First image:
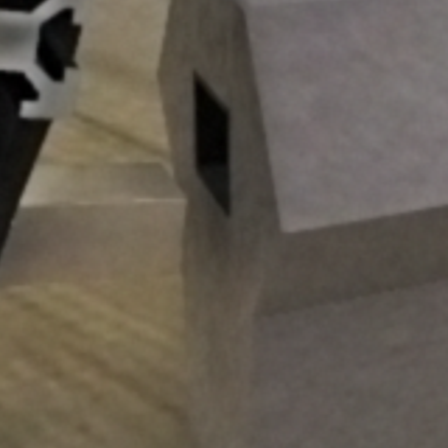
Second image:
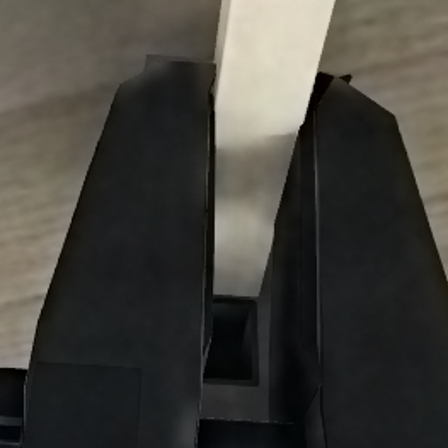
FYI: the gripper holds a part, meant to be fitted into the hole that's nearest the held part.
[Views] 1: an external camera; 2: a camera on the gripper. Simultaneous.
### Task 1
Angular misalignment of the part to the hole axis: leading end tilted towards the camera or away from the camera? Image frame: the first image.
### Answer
Away

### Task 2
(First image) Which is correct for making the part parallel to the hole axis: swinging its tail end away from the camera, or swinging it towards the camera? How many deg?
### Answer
Away, 5 degrees

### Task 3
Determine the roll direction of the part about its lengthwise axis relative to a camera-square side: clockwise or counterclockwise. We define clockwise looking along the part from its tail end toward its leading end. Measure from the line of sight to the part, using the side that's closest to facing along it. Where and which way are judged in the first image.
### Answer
Clockwise

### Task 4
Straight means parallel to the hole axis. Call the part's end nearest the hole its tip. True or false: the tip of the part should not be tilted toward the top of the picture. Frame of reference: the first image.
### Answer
False

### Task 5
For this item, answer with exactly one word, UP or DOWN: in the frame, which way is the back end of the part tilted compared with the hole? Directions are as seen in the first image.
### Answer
UP

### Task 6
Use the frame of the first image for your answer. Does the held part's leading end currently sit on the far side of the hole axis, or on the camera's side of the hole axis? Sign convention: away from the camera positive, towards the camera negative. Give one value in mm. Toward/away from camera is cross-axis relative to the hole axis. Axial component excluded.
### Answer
+6

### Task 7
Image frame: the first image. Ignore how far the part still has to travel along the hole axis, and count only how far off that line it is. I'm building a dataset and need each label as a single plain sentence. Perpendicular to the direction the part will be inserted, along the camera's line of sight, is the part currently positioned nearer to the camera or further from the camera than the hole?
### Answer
It is positioned further from the camera.

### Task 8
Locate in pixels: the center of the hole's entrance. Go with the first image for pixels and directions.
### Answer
(211, 143)

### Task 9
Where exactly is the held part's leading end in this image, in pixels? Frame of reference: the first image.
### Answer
(169, 217)

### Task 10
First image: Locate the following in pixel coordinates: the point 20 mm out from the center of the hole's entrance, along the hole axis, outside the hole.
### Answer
(33, 167)

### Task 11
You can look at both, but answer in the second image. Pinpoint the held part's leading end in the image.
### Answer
(224, 262)

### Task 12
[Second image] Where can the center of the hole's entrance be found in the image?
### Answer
(210, 339)

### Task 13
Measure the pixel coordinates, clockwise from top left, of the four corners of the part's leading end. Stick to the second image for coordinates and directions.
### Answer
(190, 229), (258, 233), (258, 298), (187, 293)

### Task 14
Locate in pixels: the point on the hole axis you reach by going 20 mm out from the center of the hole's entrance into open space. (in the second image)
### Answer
(226, 257)

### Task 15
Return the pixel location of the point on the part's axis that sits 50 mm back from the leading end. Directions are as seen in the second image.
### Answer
(263, 55)

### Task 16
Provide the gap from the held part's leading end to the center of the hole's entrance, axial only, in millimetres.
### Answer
5 mm

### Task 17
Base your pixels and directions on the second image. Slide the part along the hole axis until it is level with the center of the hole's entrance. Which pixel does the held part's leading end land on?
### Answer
(220, 281)

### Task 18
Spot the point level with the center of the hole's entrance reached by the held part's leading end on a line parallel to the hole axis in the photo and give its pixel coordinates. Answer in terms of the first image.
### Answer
(208, 210)

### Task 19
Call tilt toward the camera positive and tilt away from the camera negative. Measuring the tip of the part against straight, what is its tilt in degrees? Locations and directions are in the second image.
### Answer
-8°
